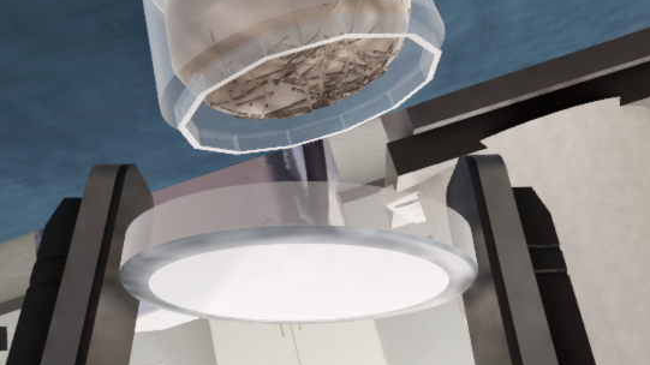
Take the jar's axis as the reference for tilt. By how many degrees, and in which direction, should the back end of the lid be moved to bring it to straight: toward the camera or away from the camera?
10°, away from the camera
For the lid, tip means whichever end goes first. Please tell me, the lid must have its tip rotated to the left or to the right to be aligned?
To the left.
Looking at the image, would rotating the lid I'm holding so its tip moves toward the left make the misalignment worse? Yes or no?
No
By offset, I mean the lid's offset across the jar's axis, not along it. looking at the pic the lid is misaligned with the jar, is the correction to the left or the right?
to the right
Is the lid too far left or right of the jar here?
left
